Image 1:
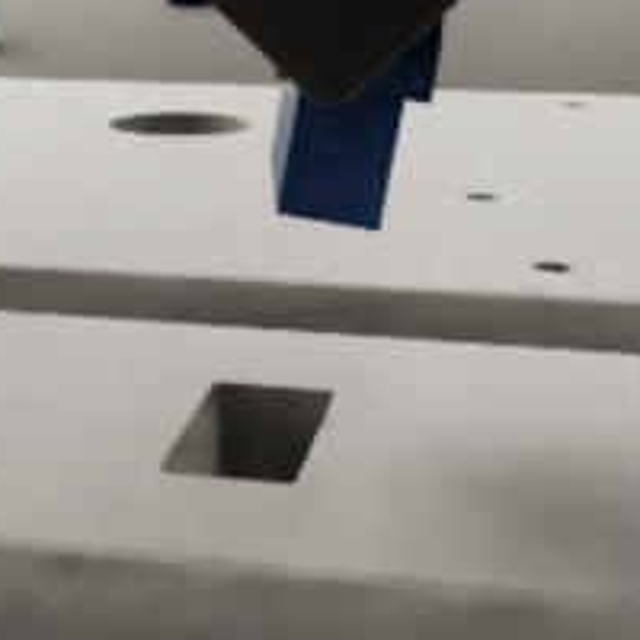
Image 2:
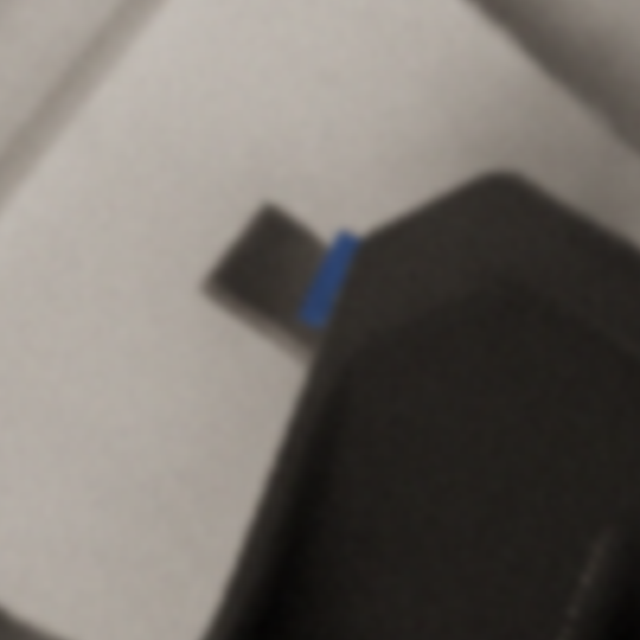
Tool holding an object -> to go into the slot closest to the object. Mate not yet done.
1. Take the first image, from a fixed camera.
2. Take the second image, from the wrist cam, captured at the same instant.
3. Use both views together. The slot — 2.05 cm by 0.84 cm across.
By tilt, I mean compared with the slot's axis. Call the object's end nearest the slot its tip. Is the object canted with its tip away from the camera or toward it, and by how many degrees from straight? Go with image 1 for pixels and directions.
Tip away from the camera, 1.7°
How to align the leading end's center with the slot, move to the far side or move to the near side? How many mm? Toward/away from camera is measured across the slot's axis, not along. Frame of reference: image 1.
Near side, 2.3 mm
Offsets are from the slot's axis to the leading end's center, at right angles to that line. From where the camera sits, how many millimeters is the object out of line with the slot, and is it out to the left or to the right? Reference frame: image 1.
4.5 mm, to the right
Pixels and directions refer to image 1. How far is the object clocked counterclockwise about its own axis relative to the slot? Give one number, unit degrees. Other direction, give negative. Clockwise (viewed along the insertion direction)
10.0
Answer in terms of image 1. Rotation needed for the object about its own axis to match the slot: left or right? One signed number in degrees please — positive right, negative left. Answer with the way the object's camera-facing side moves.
-10.0
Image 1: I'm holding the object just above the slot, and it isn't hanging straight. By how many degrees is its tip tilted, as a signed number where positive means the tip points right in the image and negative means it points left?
-9.0°
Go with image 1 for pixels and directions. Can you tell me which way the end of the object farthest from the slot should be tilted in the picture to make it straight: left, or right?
Left
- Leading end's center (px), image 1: (321, 190)
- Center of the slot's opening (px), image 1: (252, 427)
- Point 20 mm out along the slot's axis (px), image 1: (252, 129)
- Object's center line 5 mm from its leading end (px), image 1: (334, 117)
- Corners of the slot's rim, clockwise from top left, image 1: (215, 380), (336, 389), (294, 482), (157, 470)
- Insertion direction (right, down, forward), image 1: [0.02, 0.99, 0.13]
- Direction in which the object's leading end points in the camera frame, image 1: [-0.12, 0.97, 0.19]
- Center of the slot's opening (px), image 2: (331, 314)
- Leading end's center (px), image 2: (421, 320)
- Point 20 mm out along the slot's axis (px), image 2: (442, 415)
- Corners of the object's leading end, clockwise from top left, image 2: (337, 228), (536, 323), (500, 407), (297, 317)
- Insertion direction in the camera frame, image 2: [-0.38, -0.22, 0.90]
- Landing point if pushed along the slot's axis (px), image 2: (337, 251)
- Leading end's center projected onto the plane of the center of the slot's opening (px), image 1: (320, 419)
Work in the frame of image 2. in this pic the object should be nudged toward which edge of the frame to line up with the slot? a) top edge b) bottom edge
b
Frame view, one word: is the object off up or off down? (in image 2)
up
